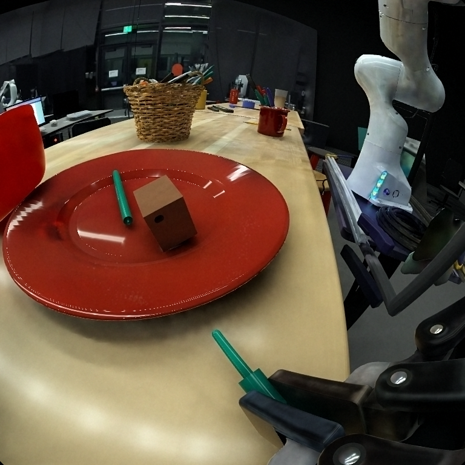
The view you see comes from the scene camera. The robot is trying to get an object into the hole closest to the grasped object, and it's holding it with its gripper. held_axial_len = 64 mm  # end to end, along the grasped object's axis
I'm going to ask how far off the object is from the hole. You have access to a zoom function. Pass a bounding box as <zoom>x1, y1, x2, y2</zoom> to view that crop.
<zoom>100, 190, 330, 420</zoom>
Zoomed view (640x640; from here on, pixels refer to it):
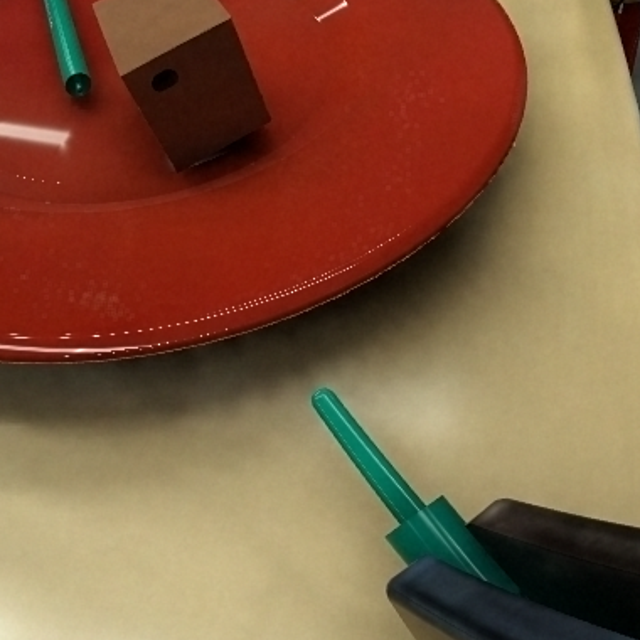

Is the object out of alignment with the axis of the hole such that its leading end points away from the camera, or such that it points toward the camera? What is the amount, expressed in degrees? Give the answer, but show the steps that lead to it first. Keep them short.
If it were straight, the object would be seen about 67° from end-on
It's seen about 74° from end-on
Its back end leans 74 - 67 = 7° away from the camera, so its leading end points toward the camera
So: 7° toward

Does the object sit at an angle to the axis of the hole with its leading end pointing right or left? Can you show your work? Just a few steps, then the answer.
Leading end at (317, 391)
30 mm back along its center line: (446, 555)
If it were straight, that would be at (432, 564)
The difference has a component of 16.5 px right
At about 7.65 px/mm, that's 16.5 / 7.65 = 2.2 mm
Its back end leans asin(2.2 / 30) = 4° that way, so its leading end points left
So: left

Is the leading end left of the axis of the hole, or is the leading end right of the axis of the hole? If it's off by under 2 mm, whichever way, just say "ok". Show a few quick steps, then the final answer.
Leading end at (317, 391), hole at (164, 80)
Gap along the axis ≈ 83.9 mm
Pushed straight in, it lands at (150, 87)
Its miss has a component of 15.7 px left
Scale that way ≈ 4.25 px/mm
Offset = 15.7 / 4.25 = 3.7 mm
So: left
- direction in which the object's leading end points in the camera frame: [-0.59, -0.61, 0.53]
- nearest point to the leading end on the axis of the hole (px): (339, 379)
